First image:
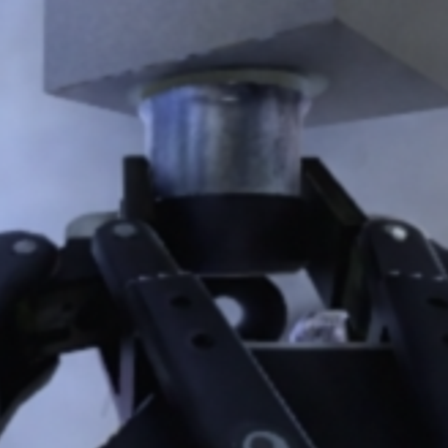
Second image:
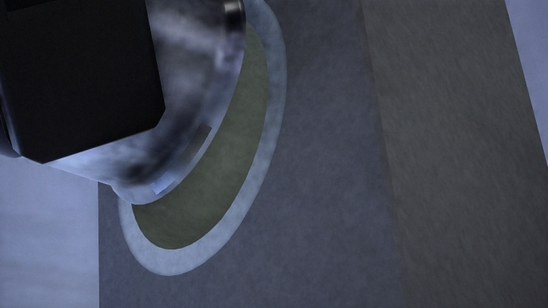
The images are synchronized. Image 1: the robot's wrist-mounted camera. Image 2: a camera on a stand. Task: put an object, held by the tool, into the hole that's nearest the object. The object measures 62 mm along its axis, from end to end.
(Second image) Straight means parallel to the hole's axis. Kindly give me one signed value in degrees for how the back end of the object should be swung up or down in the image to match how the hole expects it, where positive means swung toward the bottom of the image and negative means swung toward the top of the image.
+3°
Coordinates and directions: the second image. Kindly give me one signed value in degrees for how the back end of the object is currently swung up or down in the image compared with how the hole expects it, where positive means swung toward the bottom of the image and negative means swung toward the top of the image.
-3°
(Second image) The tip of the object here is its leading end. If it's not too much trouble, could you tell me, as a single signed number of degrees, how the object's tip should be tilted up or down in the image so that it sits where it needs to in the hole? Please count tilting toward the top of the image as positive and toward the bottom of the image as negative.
+3°
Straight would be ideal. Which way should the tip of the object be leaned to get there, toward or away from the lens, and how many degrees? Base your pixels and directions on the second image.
Away from the lens, 2°
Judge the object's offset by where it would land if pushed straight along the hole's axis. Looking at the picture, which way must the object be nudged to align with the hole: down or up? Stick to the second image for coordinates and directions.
Down
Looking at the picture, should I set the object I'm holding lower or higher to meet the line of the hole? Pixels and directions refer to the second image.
lower
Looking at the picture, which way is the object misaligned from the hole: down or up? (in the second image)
Up
